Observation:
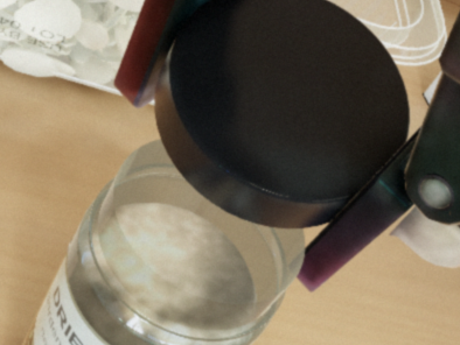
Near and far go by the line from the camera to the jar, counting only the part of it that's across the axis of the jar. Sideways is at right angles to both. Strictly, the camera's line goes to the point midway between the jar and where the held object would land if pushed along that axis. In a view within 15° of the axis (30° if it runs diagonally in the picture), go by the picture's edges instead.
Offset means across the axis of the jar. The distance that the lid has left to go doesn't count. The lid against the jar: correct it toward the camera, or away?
toward the camera

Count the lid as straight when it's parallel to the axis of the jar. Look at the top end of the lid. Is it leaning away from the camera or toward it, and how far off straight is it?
Toward the camera, 15 degrees

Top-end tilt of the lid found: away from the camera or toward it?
The top end is tilted 15° toward the camera.

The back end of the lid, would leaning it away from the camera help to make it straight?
Yes
